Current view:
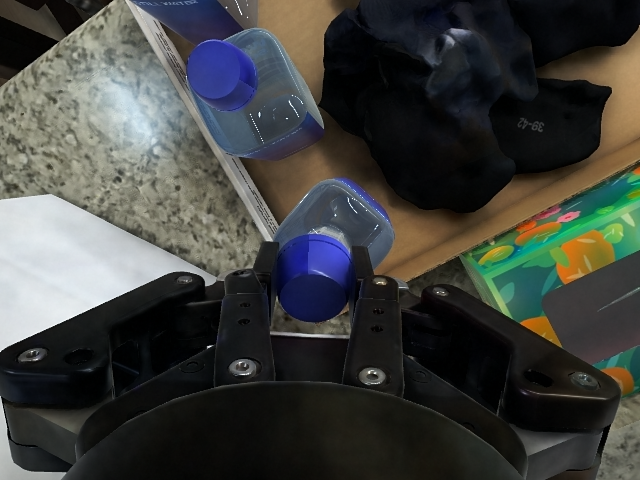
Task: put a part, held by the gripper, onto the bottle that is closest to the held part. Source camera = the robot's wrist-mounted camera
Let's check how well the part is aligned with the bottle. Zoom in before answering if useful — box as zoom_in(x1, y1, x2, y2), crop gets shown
zoom_in(250, 180, 380, 310)
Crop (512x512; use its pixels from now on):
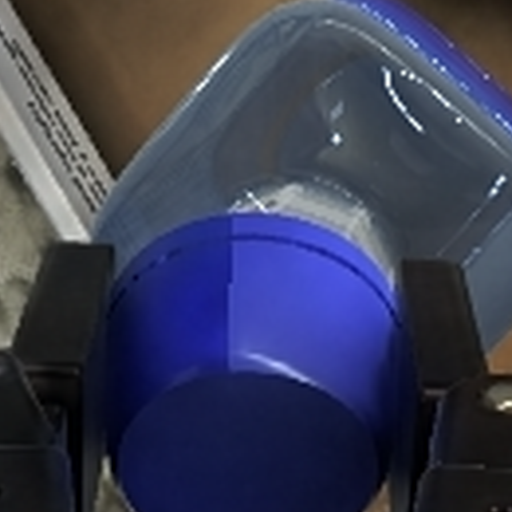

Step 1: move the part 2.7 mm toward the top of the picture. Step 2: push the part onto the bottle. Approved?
No. That move goes the wrong way. Tilt the part's rear end 6 degrees to the left and 27 degrees toward the top of the picture, pivoting on its leading end. Shift the part 2.7 mm toward the bottom of the picture. Then guide it straight on.
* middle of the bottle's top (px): (280, 306)
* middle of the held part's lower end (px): (253, 328)
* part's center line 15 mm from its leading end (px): (249, 424)
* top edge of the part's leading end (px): (251, 206)
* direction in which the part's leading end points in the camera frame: [0.02, -0.59, 0.81]
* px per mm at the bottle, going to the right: 8.2
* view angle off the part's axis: 39 degrees

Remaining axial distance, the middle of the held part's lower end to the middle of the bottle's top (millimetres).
Unclear from nearly end-on: probably 11 to 32 mm. A look from the side would help.
